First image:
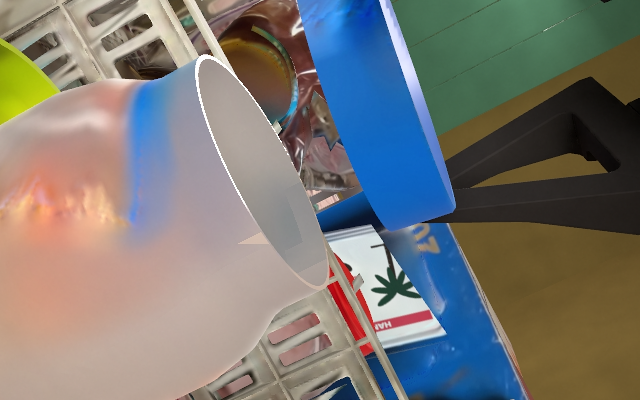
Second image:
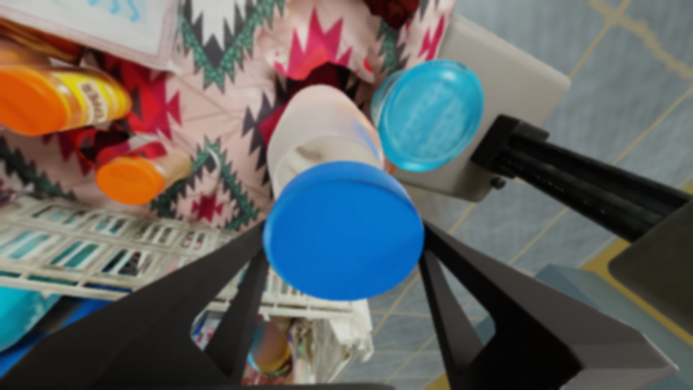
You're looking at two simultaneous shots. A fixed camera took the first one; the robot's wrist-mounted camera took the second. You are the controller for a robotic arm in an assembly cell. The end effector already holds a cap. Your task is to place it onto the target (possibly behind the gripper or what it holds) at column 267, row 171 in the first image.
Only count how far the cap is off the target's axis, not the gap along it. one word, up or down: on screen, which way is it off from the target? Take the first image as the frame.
up
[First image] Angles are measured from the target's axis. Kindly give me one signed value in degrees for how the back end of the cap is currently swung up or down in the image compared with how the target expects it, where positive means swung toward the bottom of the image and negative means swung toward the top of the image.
+8°
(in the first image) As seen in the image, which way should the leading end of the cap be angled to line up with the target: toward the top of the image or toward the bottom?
bottom
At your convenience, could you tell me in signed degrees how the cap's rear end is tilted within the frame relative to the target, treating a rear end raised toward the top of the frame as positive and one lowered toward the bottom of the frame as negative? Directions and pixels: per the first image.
-8°
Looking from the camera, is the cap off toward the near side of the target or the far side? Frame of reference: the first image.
Far side
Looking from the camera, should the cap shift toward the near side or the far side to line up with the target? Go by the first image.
Near side
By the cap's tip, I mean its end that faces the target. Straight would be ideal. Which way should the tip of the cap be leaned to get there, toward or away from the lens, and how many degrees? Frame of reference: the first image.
Toward the lens, 2°
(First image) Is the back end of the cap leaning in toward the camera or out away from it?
toward
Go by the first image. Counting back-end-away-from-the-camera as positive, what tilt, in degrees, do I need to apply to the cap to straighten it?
2 degrees
